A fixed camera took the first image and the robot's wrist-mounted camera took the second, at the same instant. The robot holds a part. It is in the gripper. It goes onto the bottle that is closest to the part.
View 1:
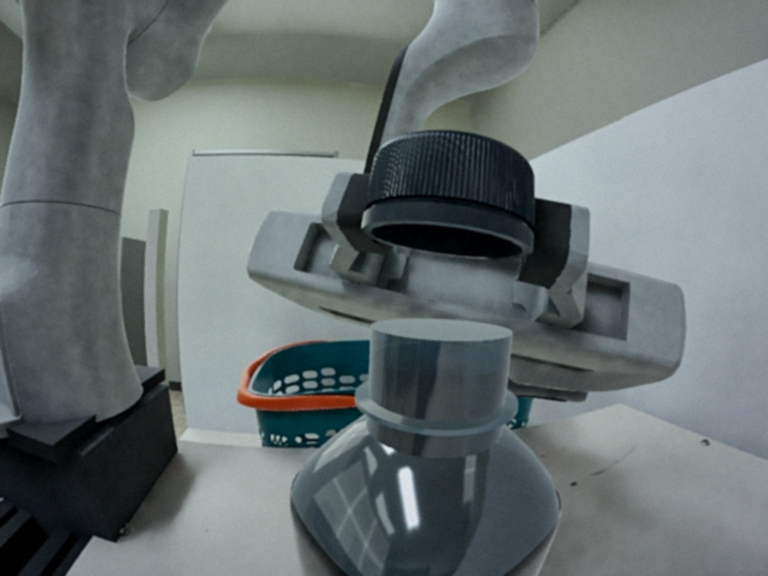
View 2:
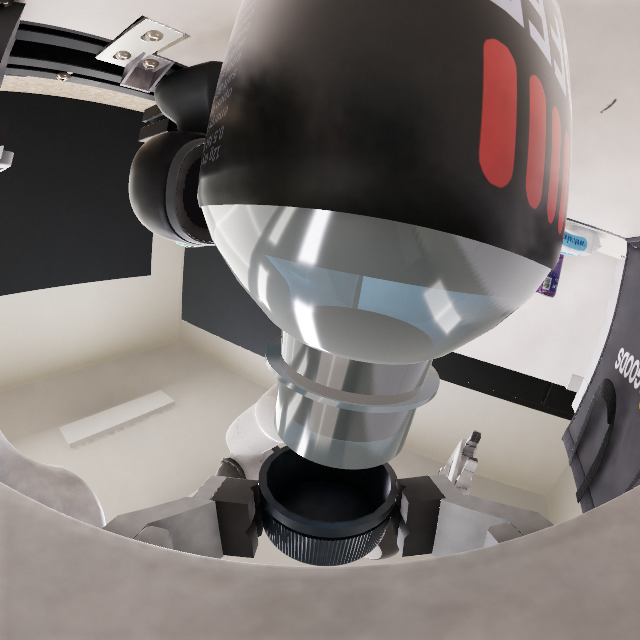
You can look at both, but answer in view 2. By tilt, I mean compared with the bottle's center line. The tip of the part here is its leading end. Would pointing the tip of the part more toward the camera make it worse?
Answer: No
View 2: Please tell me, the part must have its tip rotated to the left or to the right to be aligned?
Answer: To the right.
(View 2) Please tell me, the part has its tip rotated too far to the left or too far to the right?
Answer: Too far to the left.
